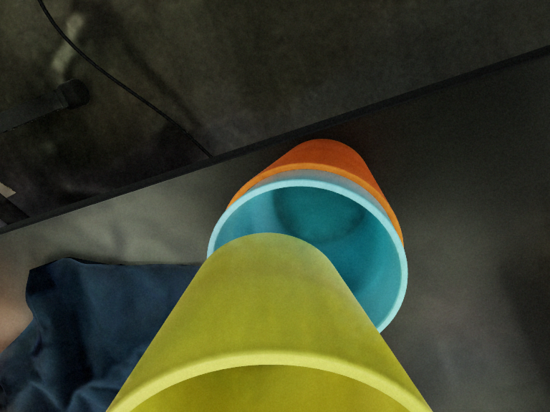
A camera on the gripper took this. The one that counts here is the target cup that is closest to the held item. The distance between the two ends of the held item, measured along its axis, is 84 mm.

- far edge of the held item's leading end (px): (253, 362)

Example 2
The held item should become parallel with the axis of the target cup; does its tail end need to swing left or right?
left

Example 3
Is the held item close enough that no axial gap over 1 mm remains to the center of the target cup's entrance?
no
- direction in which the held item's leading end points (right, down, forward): [-0.02, -0.33, 0.94]
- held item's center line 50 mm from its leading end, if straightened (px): (234, 405)

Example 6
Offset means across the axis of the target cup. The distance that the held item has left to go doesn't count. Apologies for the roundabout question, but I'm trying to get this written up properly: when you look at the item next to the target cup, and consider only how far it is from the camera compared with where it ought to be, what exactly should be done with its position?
Move it closer to the camera

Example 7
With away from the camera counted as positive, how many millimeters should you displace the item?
-5.7 mm

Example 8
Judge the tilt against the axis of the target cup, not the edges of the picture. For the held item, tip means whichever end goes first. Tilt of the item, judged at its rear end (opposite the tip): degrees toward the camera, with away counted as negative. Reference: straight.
6°

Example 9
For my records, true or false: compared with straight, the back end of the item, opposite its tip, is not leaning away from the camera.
True
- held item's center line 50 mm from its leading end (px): (268, 397)
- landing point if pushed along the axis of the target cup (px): (274, 279)
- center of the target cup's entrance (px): (303, 275)
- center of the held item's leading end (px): (267, 300)
